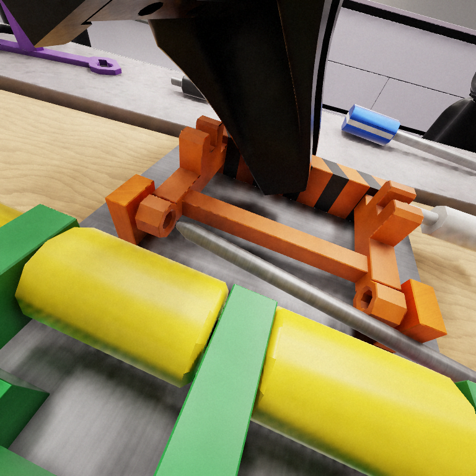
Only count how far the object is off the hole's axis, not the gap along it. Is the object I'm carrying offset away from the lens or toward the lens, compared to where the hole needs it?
It's offset toward the lens.

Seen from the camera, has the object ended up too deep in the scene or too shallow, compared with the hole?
Too shallow

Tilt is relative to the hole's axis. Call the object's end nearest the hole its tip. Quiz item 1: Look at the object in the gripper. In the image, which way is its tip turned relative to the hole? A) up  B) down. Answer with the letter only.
A
